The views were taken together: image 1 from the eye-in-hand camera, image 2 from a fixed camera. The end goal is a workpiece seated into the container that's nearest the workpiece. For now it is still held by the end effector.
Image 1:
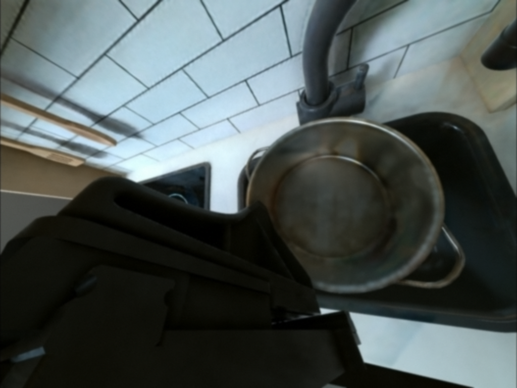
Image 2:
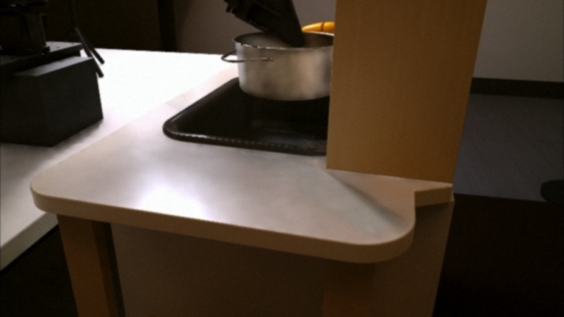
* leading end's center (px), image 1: (323, 205)
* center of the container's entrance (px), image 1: (336, 213)
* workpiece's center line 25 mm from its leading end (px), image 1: (322, 201)
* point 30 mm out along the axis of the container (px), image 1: (337, 210)
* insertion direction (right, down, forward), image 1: [0.41, 0.21, 0.89]
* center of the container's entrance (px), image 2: (280, 103)
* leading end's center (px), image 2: (289, 87)
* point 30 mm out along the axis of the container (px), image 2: (280, 75)
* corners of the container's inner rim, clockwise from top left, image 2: (160, 129), (243, 75), (364, 84), (340, 149)
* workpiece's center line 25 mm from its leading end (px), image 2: (289, 65)
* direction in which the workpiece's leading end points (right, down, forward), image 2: [0.00, 0.92, 0.40]
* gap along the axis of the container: 0.0149 m
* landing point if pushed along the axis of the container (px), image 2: (289, 101)
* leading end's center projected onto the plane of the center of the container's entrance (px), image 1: (324, 207)
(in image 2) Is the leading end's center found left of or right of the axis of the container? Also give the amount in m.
0.0102 m right
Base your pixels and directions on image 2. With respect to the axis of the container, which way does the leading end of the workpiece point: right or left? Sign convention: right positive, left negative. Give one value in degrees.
1
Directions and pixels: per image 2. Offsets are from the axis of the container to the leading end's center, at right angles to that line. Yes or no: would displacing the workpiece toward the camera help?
Yes
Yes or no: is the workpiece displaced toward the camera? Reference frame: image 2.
No
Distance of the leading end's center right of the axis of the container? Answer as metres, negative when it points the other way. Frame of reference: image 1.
-0.0112
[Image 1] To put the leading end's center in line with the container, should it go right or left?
right
